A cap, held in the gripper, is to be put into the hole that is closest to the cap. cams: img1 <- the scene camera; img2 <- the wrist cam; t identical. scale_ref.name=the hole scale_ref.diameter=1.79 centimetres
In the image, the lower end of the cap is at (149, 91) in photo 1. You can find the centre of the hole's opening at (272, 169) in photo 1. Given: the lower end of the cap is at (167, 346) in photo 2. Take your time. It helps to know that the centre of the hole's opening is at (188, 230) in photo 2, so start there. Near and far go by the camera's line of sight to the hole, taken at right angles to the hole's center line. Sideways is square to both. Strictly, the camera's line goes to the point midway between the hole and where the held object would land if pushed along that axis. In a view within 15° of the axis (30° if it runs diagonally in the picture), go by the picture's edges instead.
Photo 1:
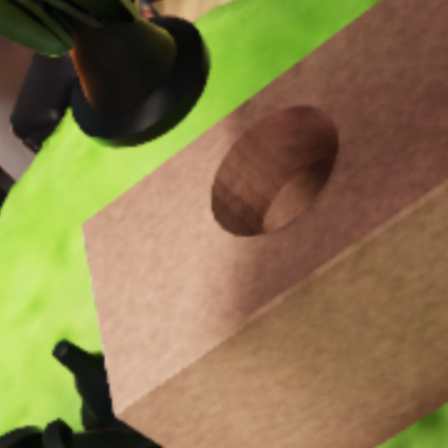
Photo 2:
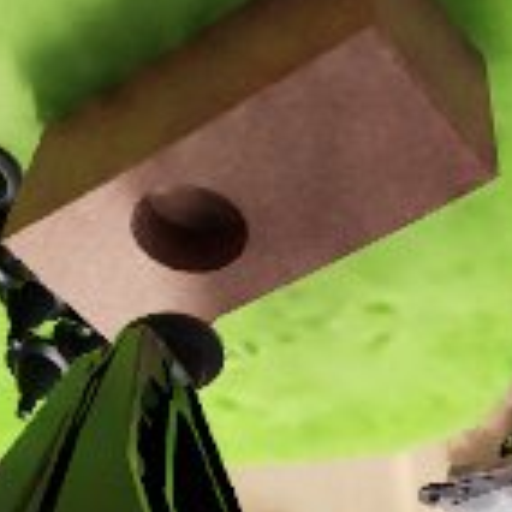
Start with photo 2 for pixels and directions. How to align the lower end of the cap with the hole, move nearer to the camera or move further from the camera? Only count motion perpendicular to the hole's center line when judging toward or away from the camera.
Nearer
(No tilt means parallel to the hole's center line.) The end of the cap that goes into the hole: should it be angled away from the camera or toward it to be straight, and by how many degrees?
Toward the camera, 2°
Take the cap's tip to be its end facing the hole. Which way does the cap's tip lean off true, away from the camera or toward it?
Away
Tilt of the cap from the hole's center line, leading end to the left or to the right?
Left
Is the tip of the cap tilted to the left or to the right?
The tip is tilted to the left.
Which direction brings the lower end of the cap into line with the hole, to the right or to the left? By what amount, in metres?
Left, 0.0007 m
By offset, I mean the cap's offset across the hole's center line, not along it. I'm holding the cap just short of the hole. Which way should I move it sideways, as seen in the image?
Left.
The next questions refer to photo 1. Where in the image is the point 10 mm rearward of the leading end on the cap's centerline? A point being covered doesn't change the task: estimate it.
(96, 30)
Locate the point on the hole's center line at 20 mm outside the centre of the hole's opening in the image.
(165, 67)
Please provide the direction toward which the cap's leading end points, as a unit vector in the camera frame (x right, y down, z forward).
[0.47, 0.55, 0.69]
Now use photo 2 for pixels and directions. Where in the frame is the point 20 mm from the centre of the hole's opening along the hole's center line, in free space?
(167, 325)
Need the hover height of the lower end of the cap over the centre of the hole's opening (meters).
0.0207 m
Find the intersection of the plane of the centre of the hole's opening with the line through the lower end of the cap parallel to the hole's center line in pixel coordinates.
(189, 247)
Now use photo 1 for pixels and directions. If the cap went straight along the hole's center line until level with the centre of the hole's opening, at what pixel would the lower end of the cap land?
(263, 196)
